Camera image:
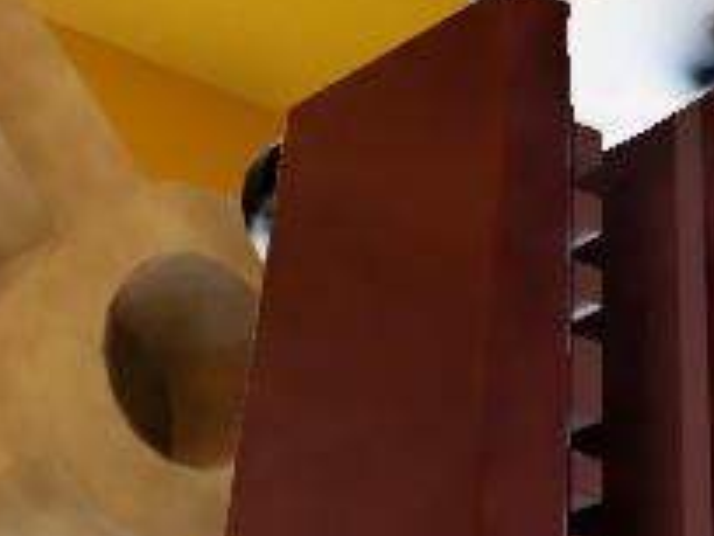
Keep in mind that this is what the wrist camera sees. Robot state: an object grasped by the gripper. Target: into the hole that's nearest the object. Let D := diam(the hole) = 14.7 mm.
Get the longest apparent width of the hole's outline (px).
223 px
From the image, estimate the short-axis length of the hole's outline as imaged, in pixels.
173 px
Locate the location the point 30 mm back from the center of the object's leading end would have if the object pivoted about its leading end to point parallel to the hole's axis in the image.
x=634, y=43
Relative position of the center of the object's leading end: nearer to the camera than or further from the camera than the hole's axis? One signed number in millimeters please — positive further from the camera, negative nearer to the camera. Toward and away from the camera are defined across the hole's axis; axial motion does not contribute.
3.3
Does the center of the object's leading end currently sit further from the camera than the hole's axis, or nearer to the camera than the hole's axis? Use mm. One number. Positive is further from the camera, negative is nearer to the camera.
3.3
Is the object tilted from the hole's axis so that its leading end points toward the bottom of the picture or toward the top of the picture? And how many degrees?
Up, 1°
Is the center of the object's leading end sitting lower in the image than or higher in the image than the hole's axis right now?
Higher
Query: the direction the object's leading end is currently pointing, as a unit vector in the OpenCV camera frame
[-0.63, 0.39, 0.67]
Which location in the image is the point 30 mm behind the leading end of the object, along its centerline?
x=617, y=59
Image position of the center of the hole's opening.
x=196, y=358
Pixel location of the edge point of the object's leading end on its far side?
x=355, y=188
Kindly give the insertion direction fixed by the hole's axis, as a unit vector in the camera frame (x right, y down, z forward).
[-0.67, 0.42, 0.62]
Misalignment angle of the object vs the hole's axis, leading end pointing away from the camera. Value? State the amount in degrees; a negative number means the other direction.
4
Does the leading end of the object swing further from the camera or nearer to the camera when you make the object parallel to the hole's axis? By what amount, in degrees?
Nearer, 4°
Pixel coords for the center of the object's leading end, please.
x=303, y=212
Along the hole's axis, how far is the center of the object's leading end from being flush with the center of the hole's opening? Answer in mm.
11.8 mm
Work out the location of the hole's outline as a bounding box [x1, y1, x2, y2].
[102, 250, 285, 471]
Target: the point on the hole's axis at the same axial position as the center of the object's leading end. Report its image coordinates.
x=305, y=307
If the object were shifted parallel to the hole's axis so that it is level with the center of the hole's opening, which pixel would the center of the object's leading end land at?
x=197, y=266
